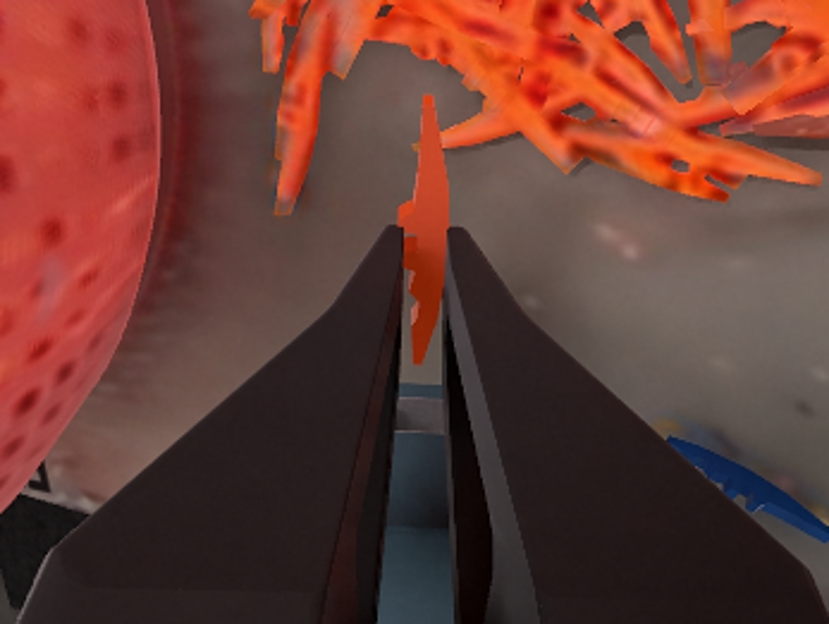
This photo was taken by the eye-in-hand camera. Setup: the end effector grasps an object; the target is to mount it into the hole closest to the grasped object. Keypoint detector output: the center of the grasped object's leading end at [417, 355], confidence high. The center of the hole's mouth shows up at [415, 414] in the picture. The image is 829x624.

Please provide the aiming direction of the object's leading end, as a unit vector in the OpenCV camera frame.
[-0.06, 0.91, 0.40]
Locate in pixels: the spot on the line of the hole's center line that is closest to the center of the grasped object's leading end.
[419, 347]
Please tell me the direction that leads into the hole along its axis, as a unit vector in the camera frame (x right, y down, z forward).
[-0.04, 0.84, 0.54]
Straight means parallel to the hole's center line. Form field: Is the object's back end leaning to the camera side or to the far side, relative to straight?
The back end leans 9.1° to the far side.
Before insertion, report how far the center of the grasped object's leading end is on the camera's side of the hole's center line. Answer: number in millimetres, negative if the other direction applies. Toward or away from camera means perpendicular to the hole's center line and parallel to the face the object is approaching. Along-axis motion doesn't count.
2.0
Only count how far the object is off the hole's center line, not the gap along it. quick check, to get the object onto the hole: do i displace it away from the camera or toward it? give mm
away from the camera, 2.0 mm
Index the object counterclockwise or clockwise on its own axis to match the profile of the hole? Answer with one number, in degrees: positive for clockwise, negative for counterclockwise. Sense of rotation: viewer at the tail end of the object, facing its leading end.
1.7
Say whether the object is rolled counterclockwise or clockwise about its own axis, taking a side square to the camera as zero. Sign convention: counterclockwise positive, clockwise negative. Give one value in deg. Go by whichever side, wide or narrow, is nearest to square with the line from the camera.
2.3
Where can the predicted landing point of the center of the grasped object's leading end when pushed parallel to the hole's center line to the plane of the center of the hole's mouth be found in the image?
[414, 422]
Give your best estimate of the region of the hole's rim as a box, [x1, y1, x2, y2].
[387, 397, 443, 432]
